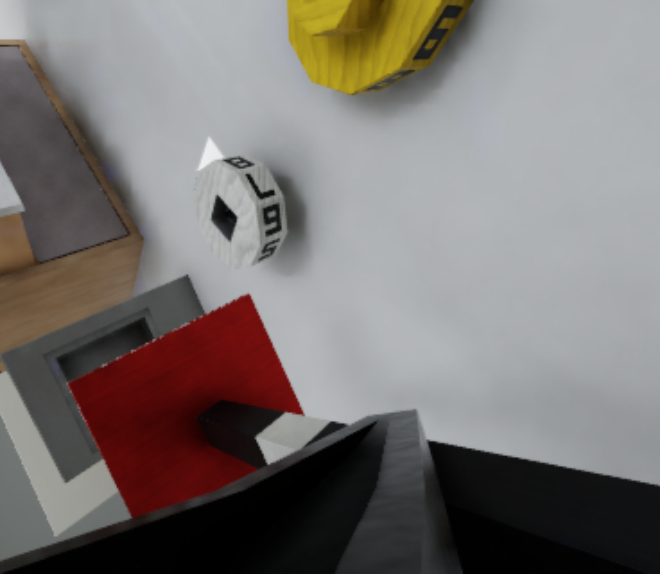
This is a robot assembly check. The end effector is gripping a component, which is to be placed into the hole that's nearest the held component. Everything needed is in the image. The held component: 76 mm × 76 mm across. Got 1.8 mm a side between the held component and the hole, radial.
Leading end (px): (207, 418)
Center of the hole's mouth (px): (122, 376)
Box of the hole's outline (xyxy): [55, 317, 178, 442]
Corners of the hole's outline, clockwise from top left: (55, 358), (144, 317), (178, 391), (97, 442)
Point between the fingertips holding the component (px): (397, 444)
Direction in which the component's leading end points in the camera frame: [-0.50, 0.19, 0.84]
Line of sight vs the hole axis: 13°
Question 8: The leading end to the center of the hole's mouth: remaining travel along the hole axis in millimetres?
Hard to tell when looking along the axis: about 186 to 220 mm. A look from the side would settle it.
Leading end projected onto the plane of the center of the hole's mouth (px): (114, 374)
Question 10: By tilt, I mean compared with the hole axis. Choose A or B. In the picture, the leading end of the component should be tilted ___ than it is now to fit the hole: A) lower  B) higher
B
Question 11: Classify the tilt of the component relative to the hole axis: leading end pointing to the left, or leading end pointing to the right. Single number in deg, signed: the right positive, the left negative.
1
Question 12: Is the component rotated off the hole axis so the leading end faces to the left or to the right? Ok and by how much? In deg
Right, 1°
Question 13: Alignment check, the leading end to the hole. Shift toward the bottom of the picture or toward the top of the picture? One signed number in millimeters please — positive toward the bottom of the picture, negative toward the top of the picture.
2.2
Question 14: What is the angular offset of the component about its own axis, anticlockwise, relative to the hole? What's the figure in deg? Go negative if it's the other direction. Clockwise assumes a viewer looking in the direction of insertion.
-1
